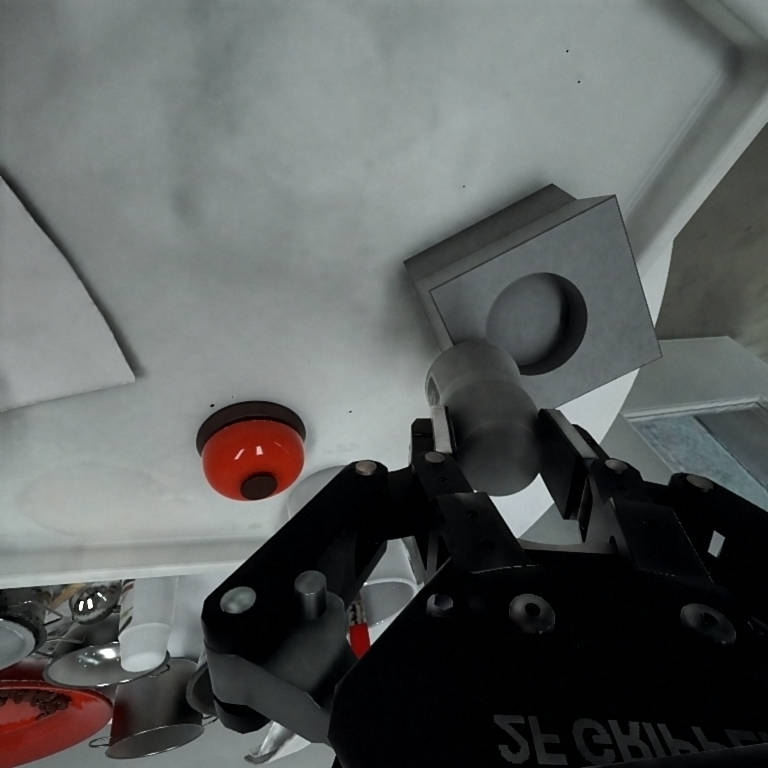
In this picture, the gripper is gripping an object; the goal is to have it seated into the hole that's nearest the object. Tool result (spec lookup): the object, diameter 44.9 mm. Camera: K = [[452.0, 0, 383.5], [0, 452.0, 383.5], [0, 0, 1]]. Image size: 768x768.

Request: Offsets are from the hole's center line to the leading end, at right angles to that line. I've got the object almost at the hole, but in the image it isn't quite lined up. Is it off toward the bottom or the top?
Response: bottom

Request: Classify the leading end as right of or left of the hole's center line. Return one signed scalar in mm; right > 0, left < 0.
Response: -30.1

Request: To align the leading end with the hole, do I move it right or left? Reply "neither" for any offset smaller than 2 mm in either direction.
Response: Right

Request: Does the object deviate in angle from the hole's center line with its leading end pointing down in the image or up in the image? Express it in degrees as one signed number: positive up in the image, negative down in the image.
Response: 2

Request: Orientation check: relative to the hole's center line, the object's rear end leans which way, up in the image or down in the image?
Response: Down

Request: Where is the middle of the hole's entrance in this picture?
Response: x=536, y=325

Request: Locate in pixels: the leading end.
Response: x=472, y=387

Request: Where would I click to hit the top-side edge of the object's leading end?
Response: x=476, y=341

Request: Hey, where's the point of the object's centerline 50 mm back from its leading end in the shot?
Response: x=490, y=436

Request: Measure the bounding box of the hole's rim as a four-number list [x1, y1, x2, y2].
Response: [485, 272, 587, 375]

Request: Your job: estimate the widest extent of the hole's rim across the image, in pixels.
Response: 109 px

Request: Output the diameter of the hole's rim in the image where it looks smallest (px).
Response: 95 px

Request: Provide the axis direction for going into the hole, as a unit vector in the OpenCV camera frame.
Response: [-0.08, -0.32, 0.94]

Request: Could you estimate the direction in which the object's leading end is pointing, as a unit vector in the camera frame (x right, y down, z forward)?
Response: [0.05, -0.35, 0.93]

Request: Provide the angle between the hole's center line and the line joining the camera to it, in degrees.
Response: 26 degrees

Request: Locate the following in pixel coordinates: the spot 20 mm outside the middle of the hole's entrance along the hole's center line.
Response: x=555, y=335

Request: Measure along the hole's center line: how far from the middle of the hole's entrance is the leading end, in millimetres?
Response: 4.7 mm

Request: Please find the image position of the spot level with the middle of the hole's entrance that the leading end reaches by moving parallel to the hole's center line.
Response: x=470, y=383

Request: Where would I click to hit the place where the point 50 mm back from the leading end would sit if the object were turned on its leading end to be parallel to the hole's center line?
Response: x=508, y=431

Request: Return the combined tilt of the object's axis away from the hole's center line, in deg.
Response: 8 degrees
